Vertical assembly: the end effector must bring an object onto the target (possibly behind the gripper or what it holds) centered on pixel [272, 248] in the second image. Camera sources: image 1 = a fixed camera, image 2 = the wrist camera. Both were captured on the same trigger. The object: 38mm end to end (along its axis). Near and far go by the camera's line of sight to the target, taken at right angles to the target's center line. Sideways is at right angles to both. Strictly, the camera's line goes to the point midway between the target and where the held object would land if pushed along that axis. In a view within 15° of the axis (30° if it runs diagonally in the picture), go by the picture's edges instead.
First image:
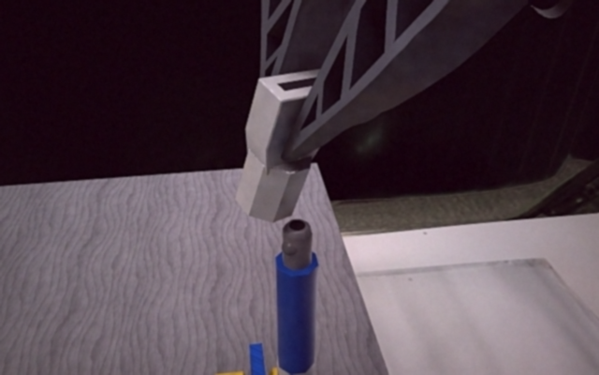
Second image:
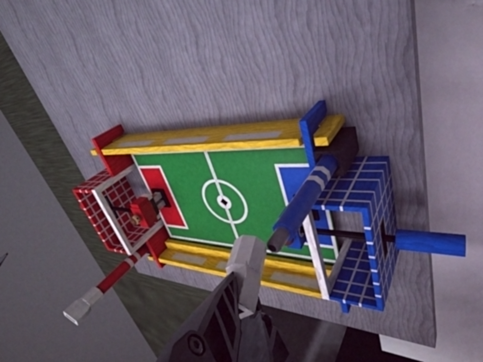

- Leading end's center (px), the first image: (265, 200)
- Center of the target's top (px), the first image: (297, 225)
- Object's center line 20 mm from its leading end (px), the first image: (284, 144)
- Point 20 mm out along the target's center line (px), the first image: (298, 163)
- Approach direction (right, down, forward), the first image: [-0.01, 0.82, 0.57]
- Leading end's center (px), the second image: (250, 245)
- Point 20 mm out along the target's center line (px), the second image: (254, 276)
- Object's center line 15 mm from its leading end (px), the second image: (244, 270)
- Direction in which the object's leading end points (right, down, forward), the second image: [0.23, -0.63, 0.74]
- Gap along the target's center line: 5.6 mm
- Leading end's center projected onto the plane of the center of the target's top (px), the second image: (256, 238)
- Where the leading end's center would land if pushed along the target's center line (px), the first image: (265, 216)
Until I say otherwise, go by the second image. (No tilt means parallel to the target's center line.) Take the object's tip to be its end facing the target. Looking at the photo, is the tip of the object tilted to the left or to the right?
To the left.
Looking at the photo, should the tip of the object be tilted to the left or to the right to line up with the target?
To the right.
